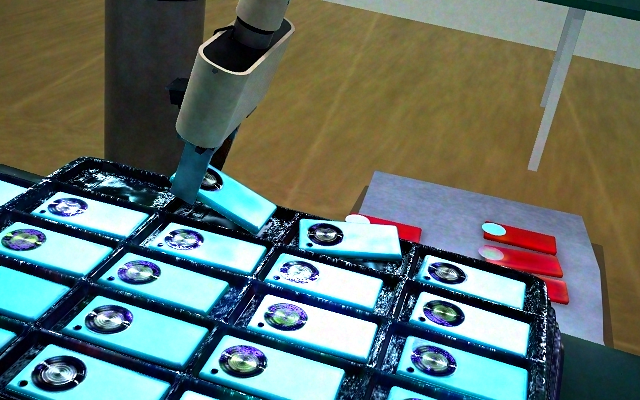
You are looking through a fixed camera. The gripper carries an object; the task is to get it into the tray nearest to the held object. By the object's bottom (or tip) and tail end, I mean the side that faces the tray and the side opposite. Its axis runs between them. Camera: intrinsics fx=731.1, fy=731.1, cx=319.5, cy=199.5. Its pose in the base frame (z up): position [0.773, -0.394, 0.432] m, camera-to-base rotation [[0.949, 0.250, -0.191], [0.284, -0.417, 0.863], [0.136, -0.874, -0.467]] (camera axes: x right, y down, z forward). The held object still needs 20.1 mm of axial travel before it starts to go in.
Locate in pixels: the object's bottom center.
[223, 196]
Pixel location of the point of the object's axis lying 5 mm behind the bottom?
[225, 192]
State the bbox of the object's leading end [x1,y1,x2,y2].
[167, 158, 276, 236]
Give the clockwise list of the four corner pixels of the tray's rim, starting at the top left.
[163, 210], [191, 184], [297, 212], [276, 241]
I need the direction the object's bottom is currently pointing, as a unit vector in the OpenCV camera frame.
[-0.41, 0.71, 0.57]
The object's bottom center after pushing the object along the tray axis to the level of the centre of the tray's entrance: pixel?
[222, 213]
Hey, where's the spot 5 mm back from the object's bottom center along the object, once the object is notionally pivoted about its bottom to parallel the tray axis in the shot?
[223, 192]
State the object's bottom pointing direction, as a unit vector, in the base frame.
[-0.32, 0.07, -0.94]
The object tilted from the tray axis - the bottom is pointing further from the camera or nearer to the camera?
Further
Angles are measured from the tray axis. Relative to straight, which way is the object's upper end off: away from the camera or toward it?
Its upper end is off toward the camera.
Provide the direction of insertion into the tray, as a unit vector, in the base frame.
[0.00, 0.00, -1.00]
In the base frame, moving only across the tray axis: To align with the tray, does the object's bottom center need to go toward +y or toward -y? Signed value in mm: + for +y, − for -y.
8.5
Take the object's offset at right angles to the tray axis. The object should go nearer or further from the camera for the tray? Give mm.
Further, 5.3 mm.
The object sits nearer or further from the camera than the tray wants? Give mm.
Nearer, 5.3 mm.
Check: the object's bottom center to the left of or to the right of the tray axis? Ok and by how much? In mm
10.2 mm left
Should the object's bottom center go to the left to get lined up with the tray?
No
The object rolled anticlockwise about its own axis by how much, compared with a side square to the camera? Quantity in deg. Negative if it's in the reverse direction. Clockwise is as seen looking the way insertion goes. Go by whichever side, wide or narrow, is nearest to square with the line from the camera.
-11
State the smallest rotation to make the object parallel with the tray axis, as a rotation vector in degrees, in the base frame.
[-4, -19, 0]
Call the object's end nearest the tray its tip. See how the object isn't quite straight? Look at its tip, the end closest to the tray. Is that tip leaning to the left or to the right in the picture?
Left
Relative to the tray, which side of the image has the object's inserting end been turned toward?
Left
